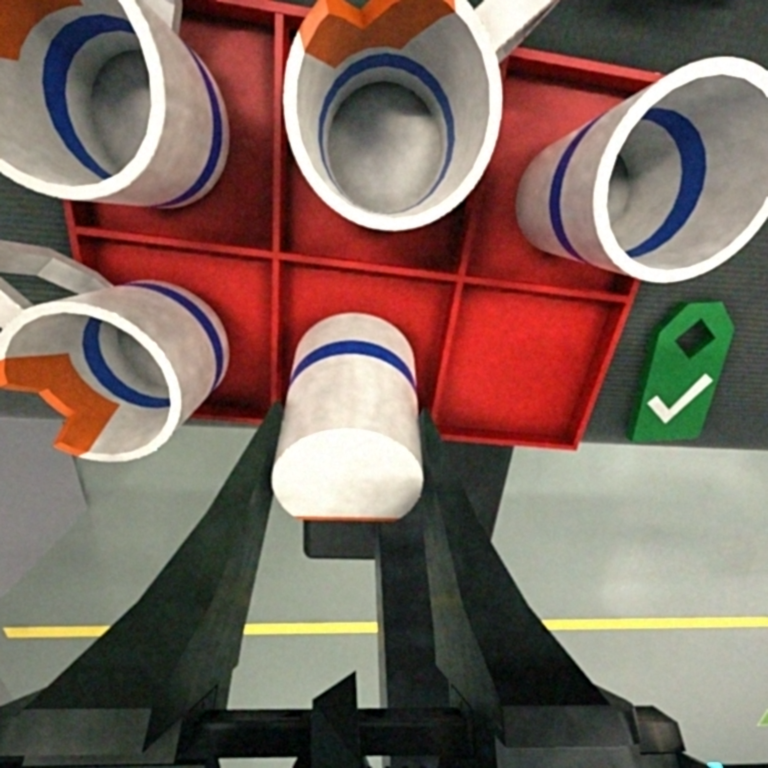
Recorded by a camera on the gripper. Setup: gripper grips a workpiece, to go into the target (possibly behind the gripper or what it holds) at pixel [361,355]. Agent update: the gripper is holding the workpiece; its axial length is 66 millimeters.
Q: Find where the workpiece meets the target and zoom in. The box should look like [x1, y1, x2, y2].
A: [180, 110, 520, 450]
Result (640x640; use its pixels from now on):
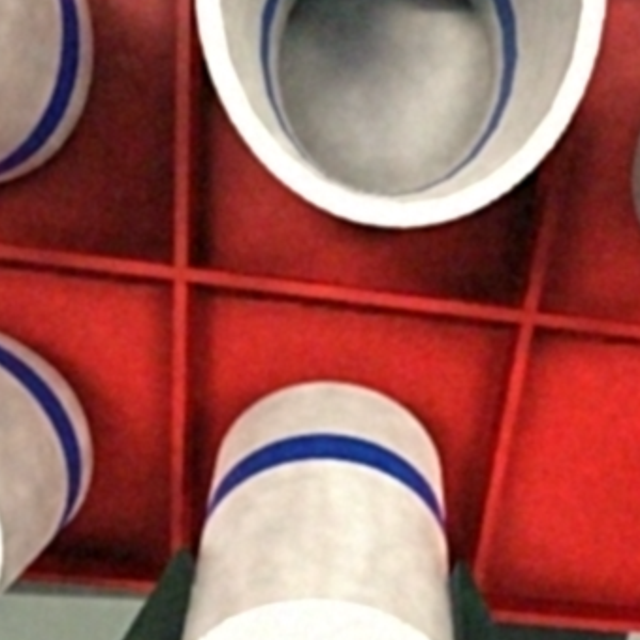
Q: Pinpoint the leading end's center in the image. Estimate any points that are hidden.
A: (329, 486)
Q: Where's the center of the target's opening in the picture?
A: (340, 461)
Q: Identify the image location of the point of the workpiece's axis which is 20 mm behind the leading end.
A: (326, 536)
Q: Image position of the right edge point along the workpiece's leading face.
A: (439, 491)
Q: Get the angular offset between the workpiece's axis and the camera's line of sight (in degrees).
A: 32
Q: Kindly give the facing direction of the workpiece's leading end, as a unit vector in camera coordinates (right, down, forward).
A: [-0.03, -0.56, 0.83]
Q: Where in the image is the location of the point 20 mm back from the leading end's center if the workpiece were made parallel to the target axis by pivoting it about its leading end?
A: (327, 519)
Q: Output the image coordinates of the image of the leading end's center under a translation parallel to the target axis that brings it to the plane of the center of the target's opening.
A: (330, 473)
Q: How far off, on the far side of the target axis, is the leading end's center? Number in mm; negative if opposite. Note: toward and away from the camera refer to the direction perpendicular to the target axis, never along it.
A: 3.0
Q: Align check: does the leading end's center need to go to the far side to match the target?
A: No
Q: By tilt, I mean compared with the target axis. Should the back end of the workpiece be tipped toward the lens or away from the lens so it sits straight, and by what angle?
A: Toward the lens, 11°
